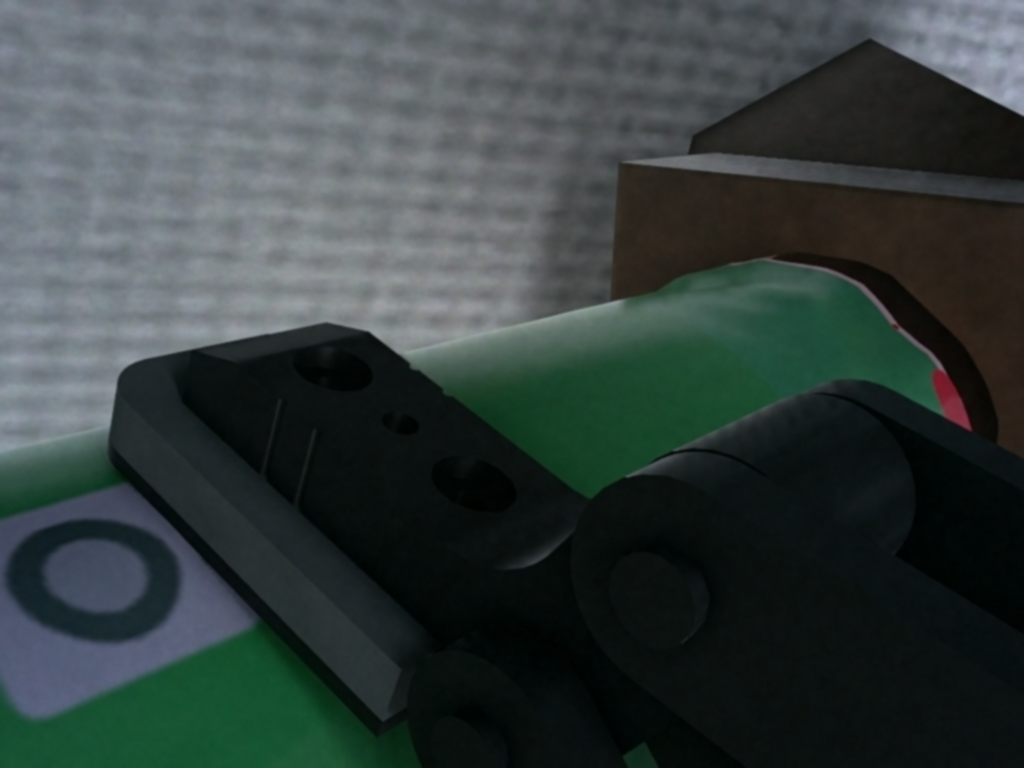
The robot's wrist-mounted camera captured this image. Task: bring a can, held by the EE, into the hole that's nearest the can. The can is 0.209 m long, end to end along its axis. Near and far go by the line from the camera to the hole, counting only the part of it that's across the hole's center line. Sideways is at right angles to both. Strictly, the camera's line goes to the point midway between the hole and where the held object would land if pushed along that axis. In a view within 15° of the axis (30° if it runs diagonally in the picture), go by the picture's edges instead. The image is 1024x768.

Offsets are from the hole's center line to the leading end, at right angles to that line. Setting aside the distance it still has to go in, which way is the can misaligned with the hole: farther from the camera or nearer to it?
Nearer
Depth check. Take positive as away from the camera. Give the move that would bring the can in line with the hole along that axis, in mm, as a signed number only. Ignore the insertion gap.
+4.9
